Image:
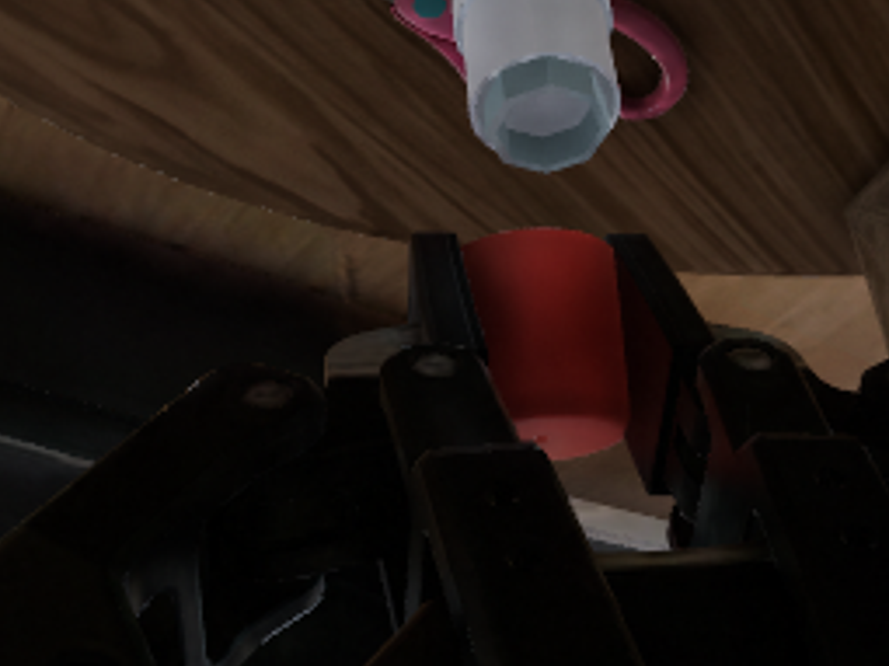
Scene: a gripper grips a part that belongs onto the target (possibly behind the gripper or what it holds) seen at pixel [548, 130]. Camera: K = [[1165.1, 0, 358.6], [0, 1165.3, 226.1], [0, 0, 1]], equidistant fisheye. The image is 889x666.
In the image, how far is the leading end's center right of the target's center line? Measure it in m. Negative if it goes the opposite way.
-0.0053

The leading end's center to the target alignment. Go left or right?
Right

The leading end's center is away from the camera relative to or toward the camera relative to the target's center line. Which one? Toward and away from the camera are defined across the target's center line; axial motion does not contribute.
Away

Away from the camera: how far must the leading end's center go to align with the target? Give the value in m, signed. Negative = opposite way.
-0.0099

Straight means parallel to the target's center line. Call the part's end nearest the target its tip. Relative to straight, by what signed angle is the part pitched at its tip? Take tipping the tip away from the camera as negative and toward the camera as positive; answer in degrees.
+13.4°

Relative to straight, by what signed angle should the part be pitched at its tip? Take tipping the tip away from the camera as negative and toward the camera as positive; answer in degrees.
-13.4°
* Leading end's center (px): (528, 267)
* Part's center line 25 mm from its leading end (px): (541, 430)
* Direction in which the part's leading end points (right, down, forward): [-0.02, -0.89, 0.45]
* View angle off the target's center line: 45.7°
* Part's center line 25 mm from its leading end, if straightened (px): (542, 413)
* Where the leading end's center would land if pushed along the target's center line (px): (519, 178)
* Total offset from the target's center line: 0.0112 m
